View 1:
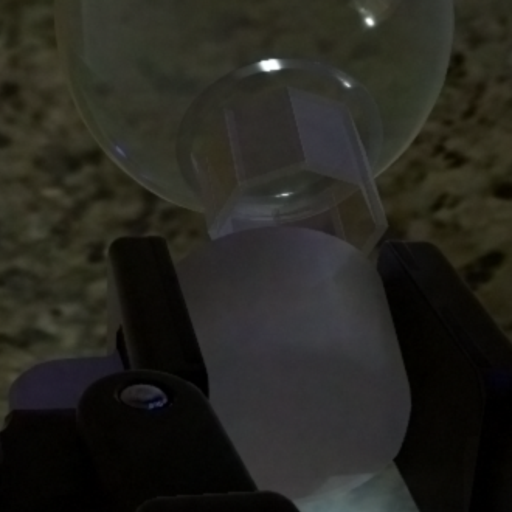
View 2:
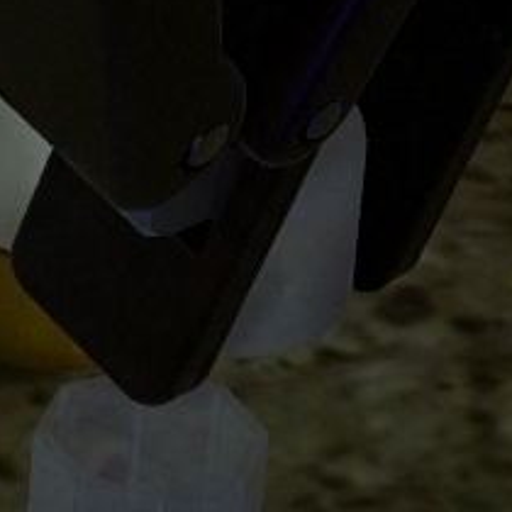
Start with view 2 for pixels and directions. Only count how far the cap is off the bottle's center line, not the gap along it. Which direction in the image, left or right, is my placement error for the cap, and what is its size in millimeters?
Right, 3.9 mm
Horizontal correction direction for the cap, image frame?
left
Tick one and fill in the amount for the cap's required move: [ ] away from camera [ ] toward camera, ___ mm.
Toward camera, 4.8 mm
